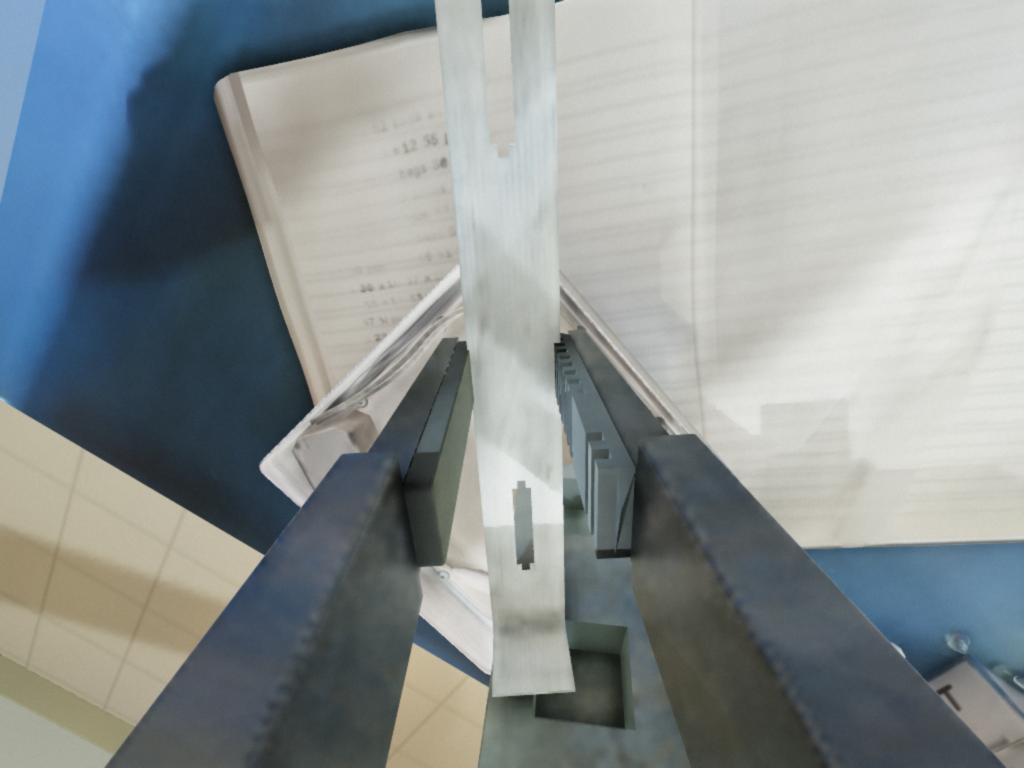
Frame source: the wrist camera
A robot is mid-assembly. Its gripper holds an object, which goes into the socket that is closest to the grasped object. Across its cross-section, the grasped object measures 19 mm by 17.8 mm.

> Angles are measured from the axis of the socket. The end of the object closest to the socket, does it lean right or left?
It leans right.

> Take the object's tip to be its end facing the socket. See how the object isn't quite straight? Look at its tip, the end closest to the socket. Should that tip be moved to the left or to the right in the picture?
Left

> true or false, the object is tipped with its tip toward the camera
true

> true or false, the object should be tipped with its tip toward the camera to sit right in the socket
false

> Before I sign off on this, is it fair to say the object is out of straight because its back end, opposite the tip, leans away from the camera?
Yes

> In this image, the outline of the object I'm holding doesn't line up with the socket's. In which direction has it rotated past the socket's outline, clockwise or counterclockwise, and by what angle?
Counterclockwise, 9°.

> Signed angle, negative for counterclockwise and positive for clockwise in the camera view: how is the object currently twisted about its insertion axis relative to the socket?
-9°

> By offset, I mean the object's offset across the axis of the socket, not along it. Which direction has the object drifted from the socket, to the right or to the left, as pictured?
It has drifted to the left.

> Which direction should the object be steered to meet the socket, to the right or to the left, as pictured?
It should be steered to the right.
